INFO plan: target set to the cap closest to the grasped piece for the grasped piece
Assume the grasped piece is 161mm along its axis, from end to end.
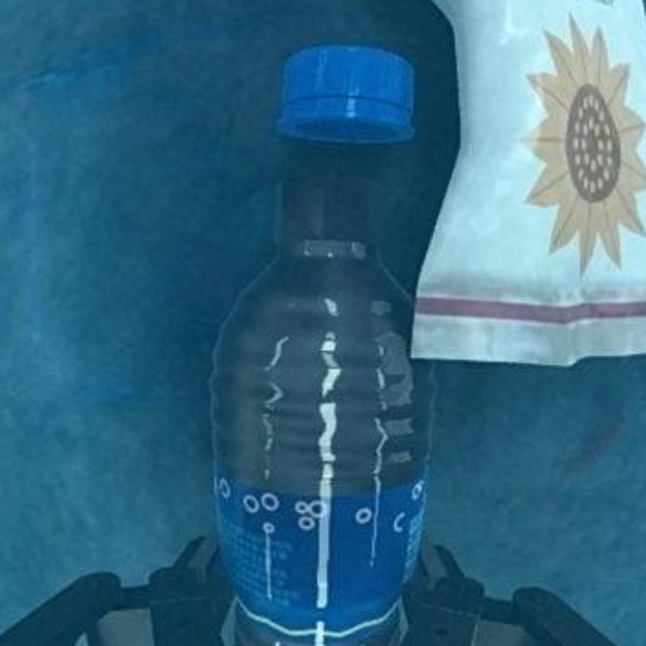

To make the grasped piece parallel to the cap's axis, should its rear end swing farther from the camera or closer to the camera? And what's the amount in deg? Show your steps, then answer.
Leading end at [330, 186]
50 mm back along its center line: [323, 388]
If it were straight, that would be at [321, 381]
The difference has a component of 7.4 px closer to the camera
At about 1.25 px/mm, that's 7.4 / 1.25 = 5.9 mm
Its rear end leans asin(5.9 / 50) = 7° that way, so its leading end points farther from the camera
Answer: farther, 7 deg
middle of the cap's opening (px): [345, 130]
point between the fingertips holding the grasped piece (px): [319, 558]
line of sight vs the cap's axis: 78 deg
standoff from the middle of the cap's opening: 15.0 mm
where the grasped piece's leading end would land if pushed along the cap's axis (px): [334, 126]
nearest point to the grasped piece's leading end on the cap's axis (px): [342, 188]
